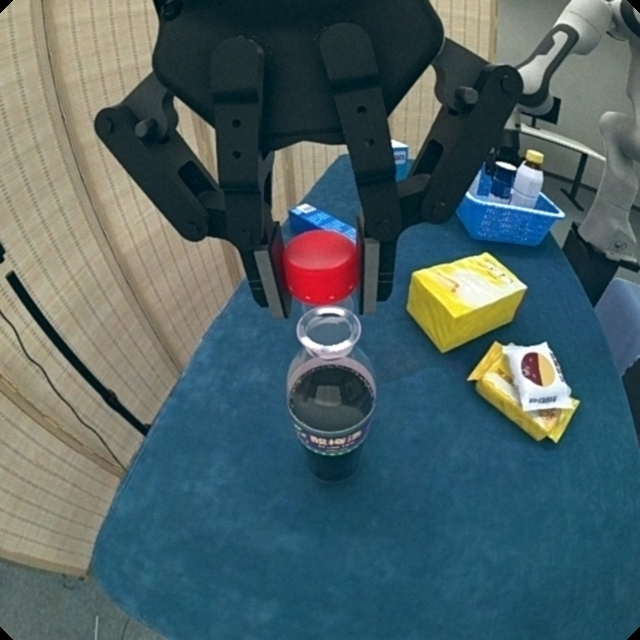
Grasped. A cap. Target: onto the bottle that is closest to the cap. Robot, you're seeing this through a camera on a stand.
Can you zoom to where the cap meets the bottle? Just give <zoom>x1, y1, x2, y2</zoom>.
<zoom>260, 210, 400, 350</zoom>
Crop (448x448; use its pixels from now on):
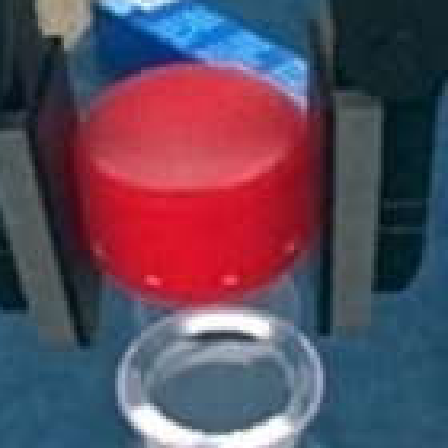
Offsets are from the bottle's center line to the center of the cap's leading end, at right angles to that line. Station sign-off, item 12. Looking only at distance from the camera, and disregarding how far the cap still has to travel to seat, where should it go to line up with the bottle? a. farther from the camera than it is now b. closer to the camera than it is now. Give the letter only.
a
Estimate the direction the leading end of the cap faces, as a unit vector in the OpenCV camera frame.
[0.07, 0.64, 0.77]
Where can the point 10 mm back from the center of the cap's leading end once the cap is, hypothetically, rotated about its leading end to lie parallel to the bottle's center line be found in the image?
[195, 162]
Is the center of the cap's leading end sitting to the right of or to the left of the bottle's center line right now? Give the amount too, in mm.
2 mm left
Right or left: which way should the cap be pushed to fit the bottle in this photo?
It should be pushed to the right.
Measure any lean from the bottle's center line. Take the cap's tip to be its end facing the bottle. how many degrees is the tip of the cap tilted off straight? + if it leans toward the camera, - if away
-4.2°
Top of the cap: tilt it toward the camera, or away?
Away
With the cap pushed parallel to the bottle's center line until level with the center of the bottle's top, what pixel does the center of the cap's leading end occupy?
[204, 309]
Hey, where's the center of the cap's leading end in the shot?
[199, 222]
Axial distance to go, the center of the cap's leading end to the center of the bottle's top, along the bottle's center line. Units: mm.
16 mm
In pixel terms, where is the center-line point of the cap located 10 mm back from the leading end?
[194, 165]
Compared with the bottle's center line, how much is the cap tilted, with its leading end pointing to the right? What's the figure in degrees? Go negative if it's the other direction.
1.4
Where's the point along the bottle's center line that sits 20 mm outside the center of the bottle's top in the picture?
[212, 193]
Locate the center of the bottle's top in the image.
[217, 301]
